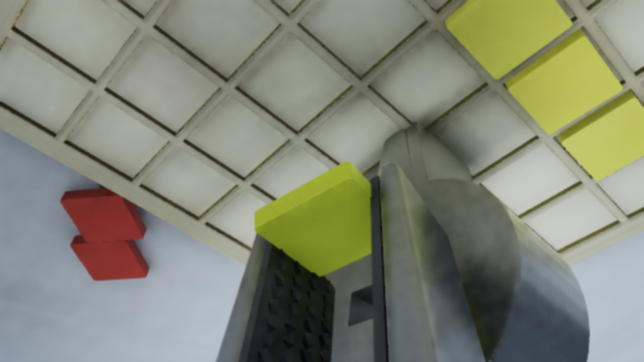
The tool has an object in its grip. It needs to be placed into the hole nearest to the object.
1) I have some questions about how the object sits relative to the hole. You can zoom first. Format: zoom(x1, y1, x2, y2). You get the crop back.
zoom(180, 32, 510, 362)
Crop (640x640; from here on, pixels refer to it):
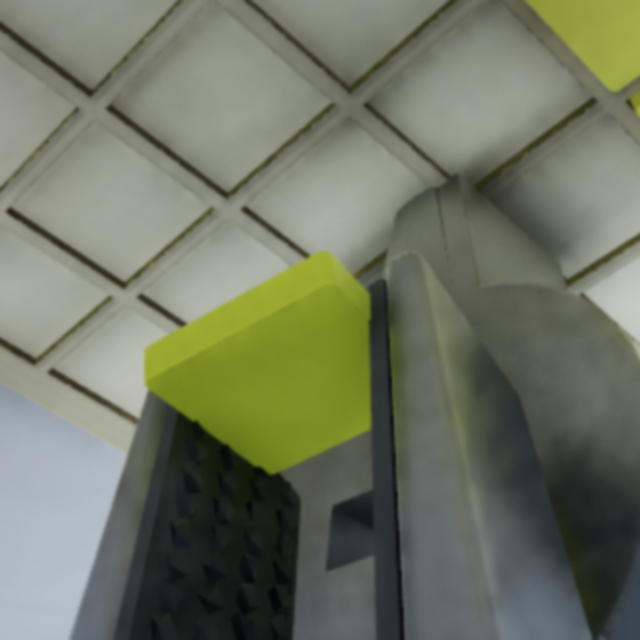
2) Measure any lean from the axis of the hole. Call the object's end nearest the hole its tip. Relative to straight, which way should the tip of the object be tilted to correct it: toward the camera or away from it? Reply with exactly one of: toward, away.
toward
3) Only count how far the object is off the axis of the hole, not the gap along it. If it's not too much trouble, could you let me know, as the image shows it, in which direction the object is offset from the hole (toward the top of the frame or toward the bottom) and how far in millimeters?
Toward the top of the frame, 5 mm
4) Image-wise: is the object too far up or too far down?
Too far up
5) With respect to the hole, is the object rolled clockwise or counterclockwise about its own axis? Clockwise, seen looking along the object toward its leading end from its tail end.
Counterclockwise
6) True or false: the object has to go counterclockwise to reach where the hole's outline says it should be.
False.
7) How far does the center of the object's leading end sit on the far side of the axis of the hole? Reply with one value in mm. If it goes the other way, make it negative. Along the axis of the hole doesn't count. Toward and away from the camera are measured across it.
-3
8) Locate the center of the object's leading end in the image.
[350, 421]
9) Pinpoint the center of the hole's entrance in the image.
[410, 507]
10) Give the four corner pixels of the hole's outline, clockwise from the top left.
[332, 505], [504, 436], [506, 509], [325, 572]
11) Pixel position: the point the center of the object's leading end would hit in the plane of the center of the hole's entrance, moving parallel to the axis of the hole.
[441, 482]
